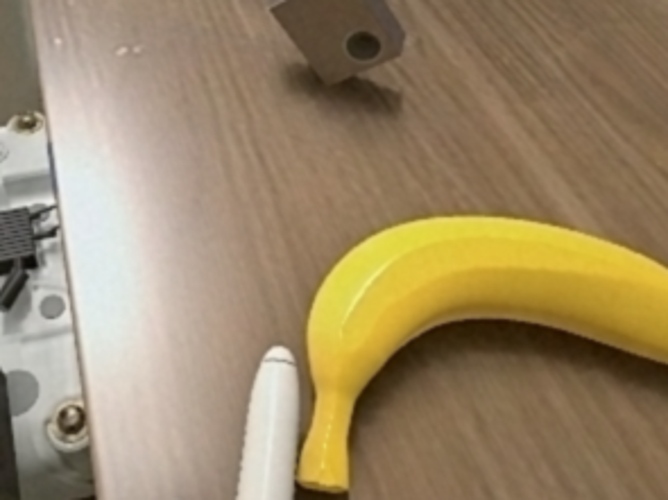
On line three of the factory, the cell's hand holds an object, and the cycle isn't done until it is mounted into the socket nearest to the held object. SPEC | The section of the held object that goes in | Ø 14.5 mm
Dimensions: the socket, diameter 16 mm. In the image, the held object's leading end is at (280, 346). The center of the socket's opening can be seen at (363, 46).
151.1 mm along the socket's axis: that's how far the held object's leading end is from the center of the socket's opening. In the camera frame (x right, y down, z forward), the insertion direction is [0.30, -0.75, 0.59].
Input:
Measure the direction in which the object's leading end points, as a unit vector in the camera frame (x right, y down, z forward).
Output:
[0.14, -0.82, 0.55]

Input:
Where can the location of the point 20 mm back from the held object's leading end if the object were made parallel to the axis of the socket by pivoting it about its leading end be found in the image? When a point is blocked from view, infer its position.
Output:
(263, 406)

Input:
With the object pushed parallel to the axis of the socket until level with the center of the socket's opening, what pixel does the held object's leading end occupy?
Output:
(360, 59)

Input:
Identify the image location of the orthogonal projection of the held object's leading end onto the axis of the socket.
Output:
(282, 336)

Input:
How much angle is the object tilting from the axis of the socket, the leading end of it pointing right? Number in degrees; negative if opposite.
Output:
-10

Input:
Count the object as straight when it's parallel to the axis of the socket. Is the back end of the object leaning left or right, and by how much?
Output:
Right, 10°

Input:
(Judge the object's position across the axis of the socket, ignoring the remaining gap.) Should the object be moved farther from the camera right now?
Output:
No

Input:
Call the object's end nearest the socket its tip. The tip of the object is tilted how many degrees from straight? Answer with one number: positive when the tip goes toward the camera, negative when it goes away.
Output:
+4°
